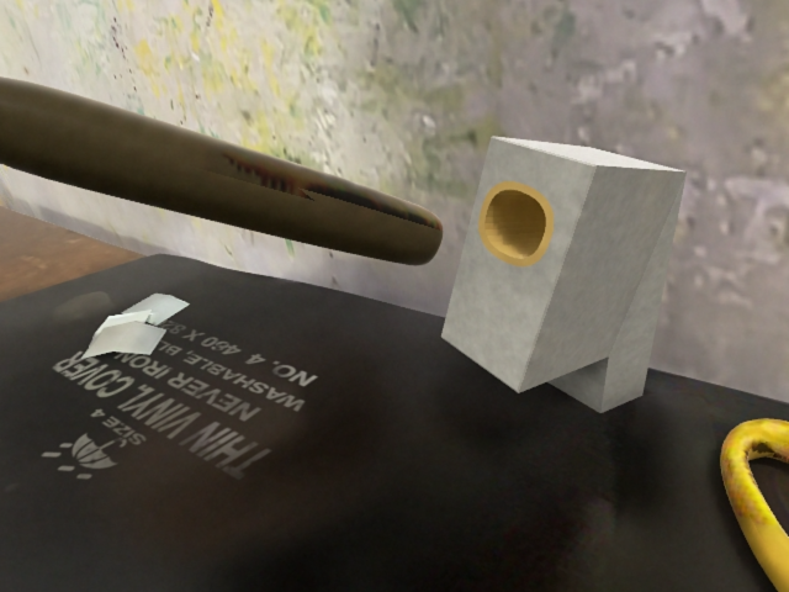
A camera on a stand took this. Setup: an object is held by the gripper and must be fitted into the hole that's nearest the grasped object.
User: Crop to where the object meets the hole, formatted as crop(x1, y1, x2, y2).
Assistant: crop(190, 30, 650, 490)
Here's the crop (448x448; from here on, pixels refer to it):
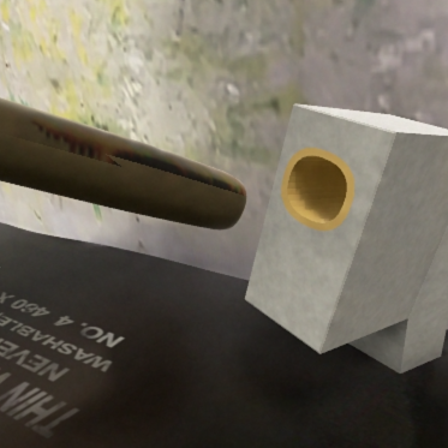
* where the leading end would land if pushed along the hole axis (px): (313, 197)
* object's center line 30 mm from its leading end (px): (99, 166)
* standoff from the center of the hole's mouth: 26.7 mm
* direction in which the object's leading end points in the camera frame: [0.73, 0.11, 0.68]
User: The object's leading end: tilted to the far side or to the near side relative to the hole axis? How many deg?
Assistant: far side, 4 degrees
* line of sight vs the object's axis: 45 degrees
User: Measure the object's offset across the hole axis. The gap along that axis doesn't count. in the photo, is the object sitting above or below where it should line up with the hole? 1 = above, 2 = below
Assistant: 2
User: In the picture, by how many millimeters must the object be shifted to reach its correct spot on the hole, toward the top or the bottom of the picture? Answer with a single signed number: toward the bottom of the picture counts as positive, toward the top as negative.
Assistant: -1.8 mm
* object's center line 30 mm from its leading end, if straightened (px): (92, 213)
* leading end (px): (230, 203)
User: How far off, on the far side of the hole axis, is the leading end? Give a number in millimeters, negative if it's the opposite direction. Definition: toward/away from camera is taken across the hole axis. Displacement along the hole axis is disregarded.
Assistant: 0.5
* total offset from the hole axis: 1.9 mm
